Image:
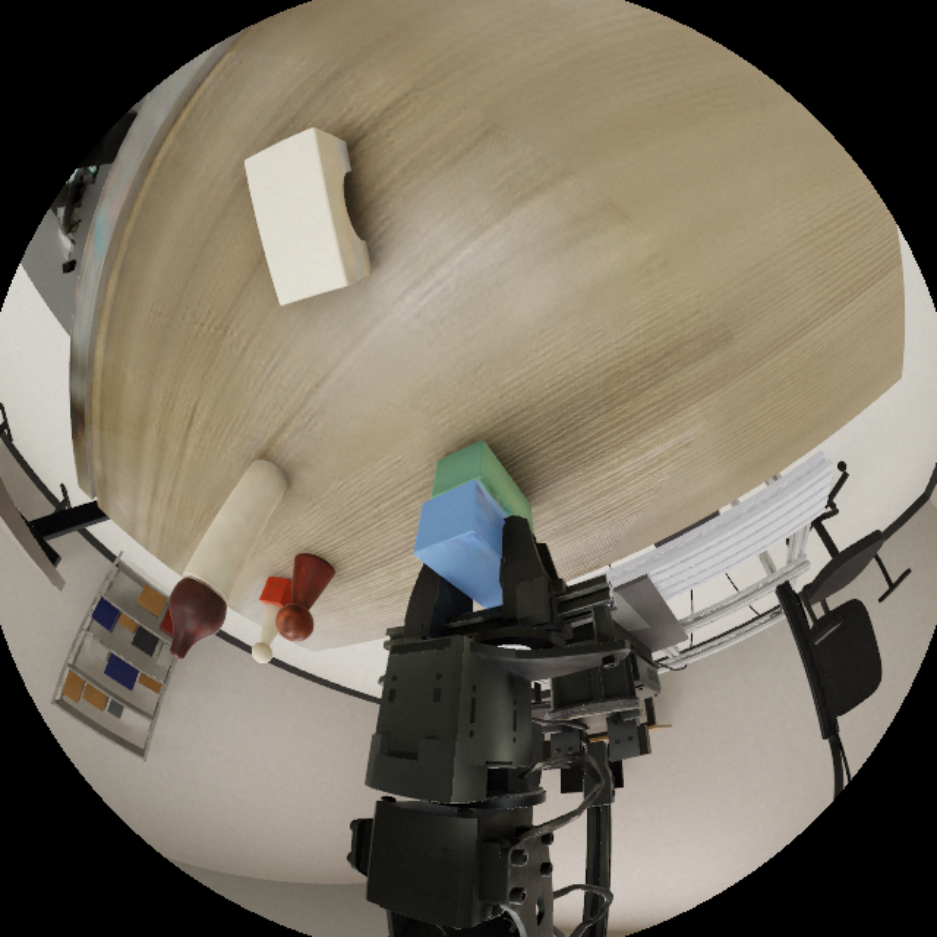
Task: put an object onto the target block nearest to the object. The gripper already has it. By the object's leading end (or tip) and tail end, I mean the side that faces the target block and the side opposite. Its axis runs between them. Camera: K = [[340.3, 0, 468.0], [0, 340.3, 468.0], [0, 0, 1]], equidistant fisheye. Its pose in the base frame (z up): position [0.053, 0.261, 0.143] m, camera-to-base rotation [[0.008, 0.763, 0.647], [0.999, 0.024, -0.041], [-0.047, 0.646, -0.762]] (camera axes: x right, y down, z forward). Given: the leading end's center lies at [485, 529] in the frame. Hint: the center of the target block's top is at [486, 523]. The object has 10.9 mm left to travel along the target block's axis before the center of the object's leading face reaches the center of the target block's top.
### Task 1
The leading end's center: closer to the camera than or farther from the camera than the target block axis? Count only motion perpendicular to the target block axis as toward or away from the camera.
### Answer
closer
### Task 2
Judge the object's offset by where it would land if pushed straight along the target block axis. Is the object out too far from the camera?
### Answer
No
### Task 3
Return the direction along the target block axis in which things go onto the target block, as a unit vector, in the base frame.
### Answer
[0.00, 0.00, -1.00]
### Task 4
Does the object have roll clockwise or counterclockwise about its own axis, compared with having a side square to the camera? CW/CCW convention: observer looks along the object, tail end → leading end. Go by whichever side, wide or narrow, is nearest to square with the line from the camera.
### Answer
counterclockwise
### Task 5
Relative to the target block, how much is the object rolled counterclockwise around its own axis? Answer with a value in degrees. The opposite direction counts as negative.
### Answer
-1
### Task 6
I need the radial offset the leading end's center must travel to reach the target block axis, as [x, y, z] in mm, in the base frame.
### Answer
[8.3, 0.5, 0.0]
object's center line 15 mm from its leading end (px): [485, 555]
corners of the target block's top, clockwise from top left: [427, 499], [478, 475], [537, 543], [492, 559]
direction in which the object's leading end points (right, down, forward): [0.04, -0.65, 0.76]
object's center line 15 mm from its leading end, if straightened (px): [485, 555]
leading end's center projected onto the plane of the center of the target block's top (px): [485, 512]
